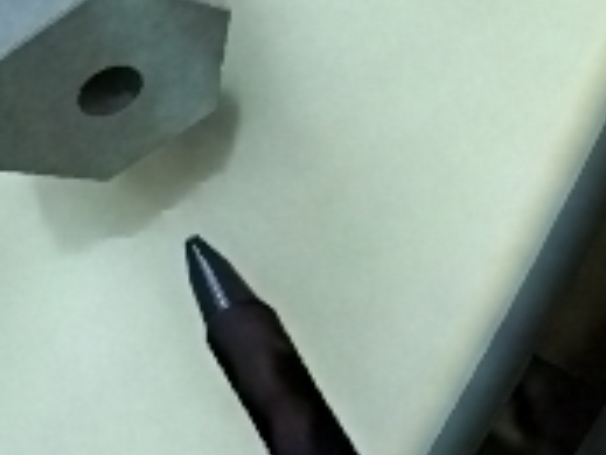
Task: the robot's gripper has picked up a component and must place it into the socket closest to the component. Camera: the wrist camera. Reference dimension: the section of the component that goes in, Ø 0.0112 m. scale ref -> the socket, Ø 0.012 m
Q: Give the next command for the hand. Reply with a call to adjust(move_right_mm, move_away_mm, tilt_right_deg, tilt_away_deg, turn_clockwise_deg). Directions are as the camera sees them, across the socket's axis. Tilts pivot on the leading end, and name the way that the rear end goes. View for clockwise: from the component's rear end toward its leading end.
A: adjust(-0.5, -2.2, -1, -4, 0)
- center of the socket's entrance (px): [110, 91]
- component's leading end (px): [191, 240]
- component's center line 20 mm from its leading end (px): [251, 348]
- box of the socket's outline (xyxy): [77, 65, 142, 116]
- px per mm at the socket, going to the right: 5.9
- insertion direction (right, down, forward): [-0.44, -0.74, 0.51]
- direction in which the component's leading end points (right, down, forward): [-0.46, -0.76, 0.45]
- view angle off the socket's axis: 50°
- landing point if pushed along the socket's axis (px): [116, 97]
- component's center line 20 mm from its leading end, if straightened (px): [248, 346]
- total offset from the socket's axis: 2.2 mm
